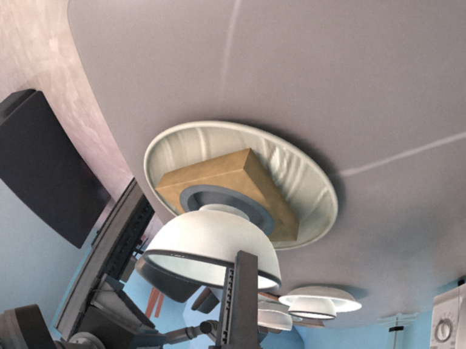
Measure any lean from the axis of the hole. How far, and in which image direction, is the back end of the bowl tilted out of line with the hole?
7° to the right
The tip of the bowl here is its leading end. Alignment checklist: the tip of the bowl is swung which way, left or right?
left
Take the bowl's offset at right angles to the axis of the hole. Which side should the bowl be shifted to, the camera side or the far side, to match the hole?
The far side, 10.7 mm.
